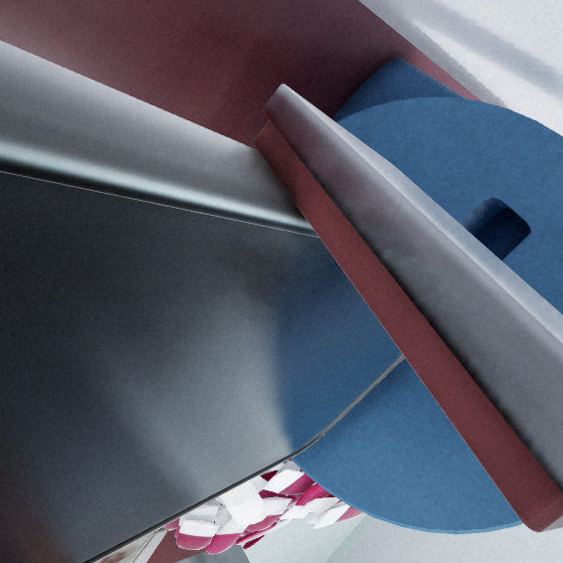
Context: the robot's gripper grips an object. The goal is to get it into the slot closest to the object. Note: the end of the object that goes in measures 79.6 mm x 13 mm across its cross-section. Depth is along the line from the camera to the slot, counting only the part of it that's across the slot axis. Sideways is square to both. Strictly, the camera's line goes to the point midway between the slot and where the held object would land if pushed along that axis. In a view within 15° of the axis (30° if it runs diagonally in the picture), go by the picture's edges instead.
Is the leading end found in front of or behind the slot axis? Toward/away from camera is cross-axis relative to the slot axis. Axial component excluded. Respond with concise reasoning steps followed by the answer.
Leading end at (384, 348), slot at (410, 312)
Gap along the axis ≈ 3.0 mm
Pushed straight in, it lands at (387, 346)
Its miss has a component of 35.1 px away from the viewer
Scale that way ≈ 3.21 px/mm
Offset = 35.1 / 3.21 = 10.9 mm
Answer: behind
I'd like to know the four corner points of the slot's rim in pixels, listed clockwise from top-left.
(492, 191), (534, 229), (338, 420), (307, 383)
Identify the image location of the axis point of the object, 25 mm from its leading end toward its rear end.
(352, 356)
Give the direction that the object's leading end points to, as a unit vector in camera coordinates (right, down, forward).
[0.45, 0.08, 0.89]
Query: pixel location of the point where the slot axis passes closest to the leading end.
(408, 313)
